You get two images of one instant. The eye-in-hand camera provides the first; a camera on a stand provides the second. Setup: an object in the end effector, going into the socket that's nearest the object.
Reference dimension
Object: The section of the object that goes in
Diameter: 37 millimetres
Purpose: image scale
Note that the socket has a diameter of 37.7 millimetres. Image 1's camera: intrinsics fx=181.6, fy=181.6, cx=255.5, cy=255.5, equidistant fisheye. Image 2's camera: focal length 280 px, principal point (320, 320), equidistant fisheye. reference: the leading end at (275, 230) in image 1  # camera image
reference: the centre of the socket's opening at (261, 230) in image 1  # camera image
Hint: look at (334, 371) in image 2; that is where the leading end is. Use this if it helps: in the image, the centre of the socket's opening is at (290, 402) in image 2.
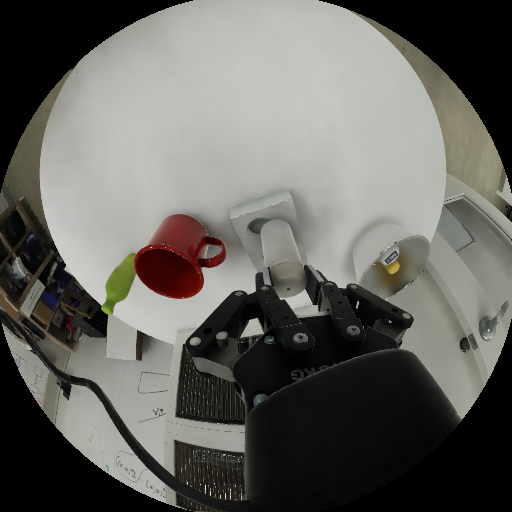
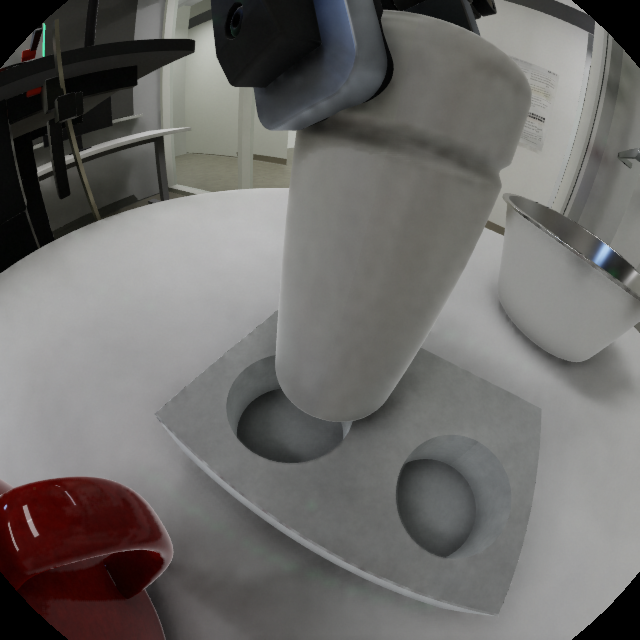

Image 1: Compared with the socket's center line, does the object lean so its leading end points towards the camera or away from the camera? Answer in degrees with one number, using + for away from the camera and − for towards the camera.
-4
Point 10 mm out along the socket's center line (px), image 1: (262, 235)
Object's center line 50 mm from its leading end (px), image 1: (282, 260)
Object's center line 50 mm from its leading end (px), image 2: (380, 223)
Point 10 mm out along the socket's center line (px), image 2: (290, 382)
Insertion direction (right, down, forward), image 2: [-0.09, 0.74, 0.67]
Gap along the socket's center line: 1.7 mm
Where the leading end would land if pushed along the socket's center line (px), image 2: (333, 374)
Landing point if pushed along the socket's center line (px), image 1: (275, 230)
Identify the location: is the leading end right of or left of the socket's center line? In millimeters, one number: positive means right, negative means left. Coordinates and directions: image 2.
12.0
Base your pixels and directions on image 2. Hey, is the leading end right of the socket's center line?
Yes
